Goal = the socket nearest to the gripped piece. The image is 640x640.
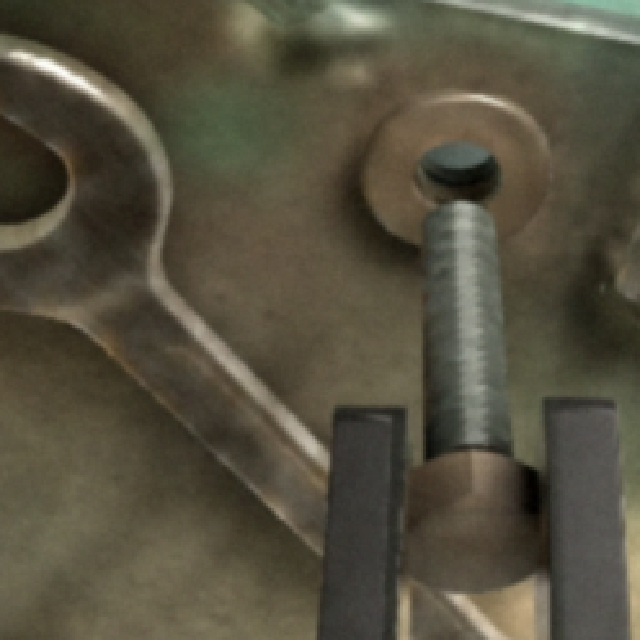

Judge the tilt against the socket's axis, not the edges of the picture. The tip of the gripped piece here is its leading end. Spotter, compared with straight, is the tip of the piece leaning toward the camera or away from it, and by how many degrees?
Toward the camera, 5.0°
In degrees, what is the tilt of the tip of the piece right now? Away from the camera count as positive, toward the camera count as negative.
-5.0°
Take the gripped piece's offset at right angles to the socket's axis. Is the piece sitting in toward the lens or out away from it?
out
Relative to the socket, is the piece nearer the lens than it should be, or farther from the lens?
Farther
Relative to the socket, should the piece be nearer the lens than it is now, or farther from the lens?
Nearer
